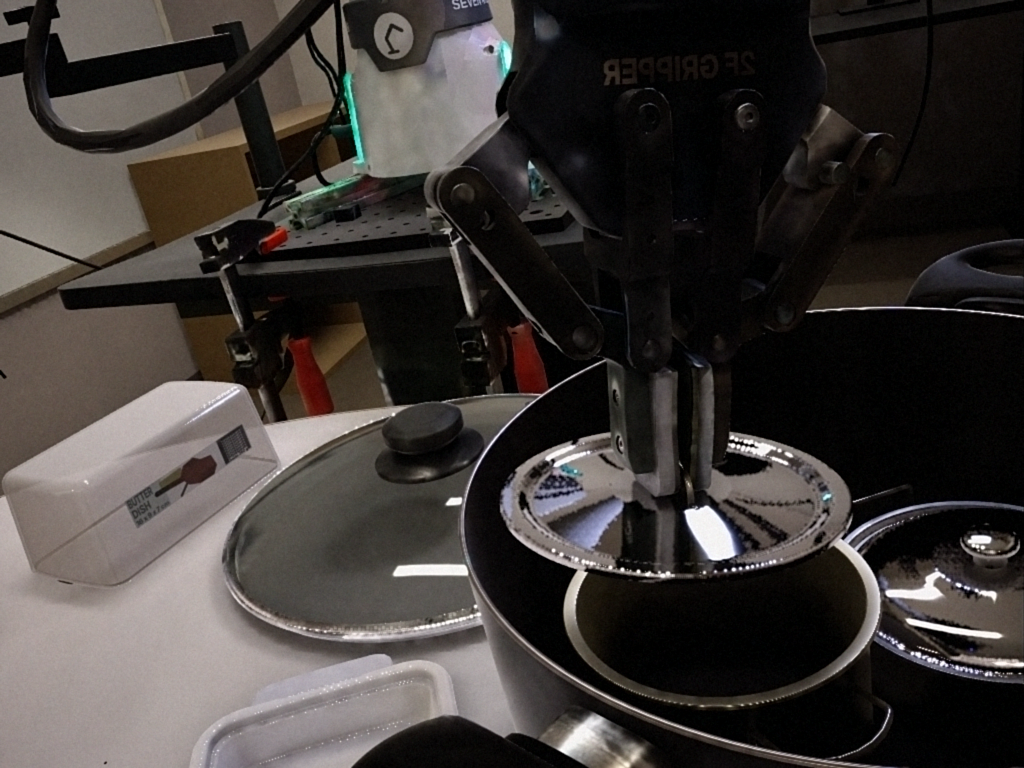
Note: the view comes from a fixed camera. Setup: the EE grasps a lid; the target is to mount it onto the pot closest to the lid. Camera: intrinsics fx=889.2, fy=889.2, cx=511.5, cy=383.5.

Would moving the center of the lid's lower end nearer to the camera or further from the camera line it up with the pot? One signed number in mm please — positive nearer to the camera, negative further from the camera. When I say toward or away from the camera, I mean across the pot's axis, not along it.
-8

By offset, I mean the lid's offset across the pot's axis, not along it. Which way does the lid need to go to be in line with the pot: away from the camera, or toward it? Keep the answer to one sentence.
It needs to go away from the camera.

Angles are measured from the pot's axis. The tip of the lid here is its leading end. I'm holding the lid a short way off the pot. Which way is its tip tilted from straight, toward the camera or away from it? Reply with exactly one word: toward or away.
toward

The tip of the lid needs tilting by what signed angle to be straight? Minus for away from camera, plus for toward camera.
-6°

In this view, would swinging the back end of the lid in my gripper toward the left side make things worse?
No

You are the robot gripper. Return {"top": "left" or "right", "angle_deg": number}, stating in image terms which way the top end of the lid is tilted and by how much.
{"top": "right", "angle_deg": 7}

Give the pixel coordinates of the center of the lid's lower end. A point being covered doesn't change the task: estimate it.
(670, 497)

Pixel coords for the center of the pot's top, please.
(714, 592)

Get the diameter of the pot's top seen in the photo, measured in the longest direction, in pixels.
318 px

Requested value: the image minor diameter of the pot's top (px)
199 px

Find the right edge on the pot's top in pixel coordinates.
(877, 577)

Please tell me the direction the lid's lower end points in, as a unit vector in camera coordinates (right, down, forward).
[0.07, 0.95, 0.30]

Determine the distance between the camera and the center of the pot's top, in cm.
29.7 cm

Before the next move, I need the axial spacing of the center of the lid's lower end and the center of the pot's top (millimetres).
41 mm

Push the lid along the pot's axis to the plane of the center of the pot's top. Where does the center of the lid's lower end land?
(686, 610)

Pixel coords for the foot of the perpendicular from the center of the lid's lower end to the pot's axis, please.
(700, 480)
